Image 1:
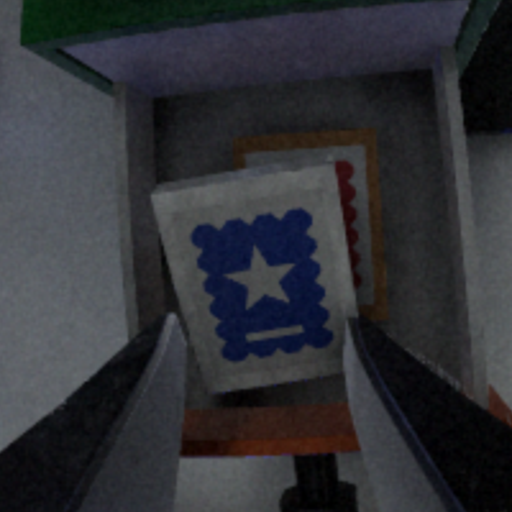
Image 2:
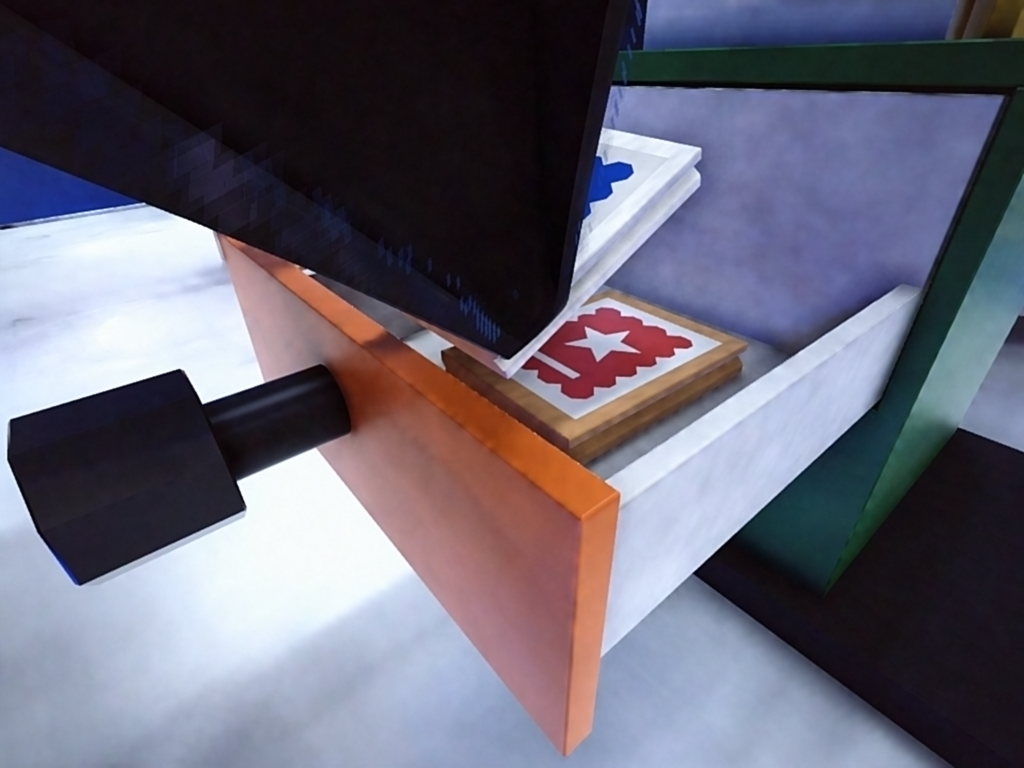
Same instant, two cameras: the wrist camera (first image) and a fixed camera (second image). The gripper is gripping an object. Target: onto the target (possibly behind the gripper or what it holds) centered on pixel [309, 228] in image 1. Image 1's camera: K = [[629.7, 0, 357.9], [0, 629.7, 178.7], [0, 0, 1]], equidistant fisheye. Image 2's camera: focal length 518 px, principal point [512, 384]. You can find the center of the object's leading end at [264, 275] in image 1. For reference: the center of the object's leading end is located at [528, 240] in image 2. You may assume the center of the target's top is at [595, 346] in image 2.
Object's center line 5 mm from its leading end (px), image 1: [264, 287]
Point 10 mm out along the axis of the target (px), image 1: [304, 227]
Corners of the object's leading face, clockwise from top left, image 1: [155, 184], [331, 153], [363, 352], [209, 377]
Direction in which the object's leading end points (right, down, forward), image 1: [-0.13, -0.30, 0.95]
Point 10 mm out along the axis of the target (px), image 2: [600, 290]
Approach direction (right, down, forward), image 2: [0.02, 0.85, 0.53]
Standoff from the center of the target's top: 18.0 mm
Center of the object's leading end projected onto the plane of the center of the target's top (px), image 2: [528, 347]
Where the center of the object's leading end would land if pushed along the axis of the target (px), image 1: [279, 270]
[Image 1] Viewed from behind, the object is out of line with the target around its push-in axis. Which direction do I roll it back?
Clockwise
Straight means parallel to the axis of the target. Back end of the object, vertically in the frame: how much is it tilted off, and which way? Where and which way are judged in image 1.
23°, down
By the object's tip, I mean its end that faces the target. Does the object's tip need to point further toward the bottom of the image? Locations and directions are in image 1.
Yes
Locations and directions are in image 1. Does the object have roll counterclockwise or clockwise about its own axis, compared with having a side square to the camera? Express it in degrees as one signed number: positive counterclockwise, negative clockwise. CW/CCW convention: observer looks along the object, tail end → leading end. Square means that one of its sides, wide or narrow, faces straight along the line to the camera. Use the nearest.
12
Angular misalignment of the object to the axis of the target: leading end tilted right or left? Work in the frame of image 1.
Left
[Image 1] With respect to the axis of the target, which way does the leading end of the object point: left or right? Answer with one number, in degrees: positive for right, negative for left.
-9
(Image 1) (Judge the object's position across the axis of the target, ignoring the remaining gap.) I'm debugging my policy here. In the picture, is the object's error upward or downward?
Downward
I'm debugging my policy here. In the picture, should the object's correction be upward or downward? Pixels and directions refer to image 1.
Upward
